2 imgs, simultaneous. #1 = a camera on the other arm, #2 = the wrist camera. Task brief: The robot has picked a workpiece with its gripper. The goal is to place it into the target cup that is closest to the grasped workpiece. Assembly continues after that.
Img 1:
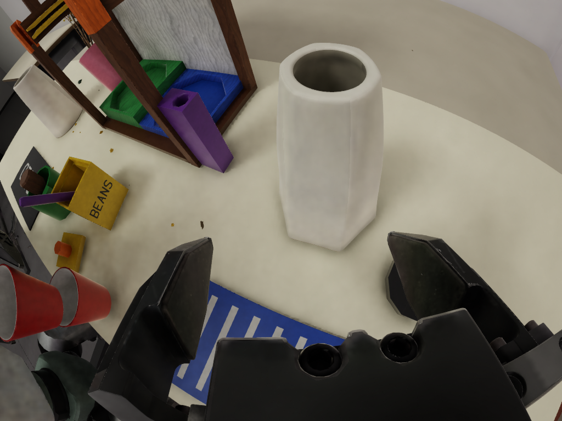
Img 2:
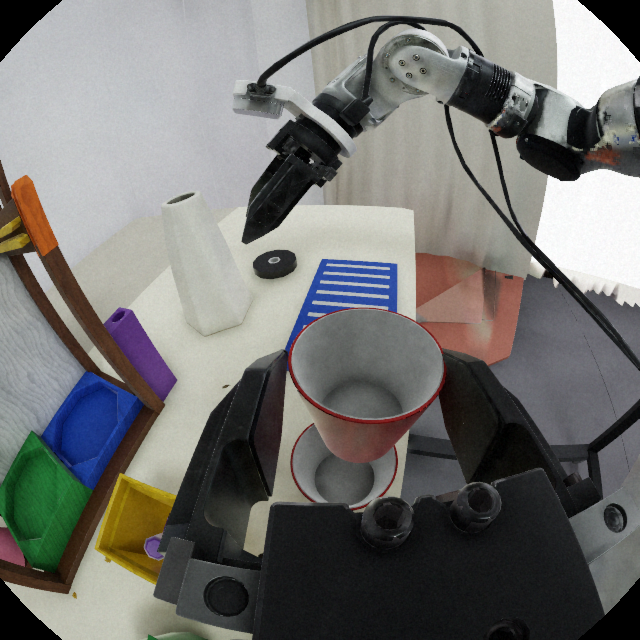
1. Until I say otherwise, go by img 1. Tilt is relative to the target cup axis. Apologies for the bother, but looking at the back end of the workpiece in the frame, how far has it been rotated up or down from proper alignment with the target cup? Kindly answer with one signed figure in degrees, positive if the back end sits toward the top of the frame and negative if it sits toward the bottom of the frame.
-3°

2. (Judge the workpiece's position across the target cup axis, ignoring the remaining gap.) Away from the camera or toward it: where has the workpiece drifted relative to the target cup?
Toward it

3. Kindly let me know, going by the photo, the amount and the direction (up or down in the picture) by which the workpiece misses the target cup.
Down, 9.8 mm

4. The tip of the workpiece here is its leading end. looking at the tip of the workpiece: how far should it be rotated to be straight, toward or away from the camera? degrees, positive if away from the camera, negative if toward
-4°

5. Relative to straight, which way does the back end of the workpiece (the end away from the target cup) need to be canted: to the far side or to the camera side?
Far side
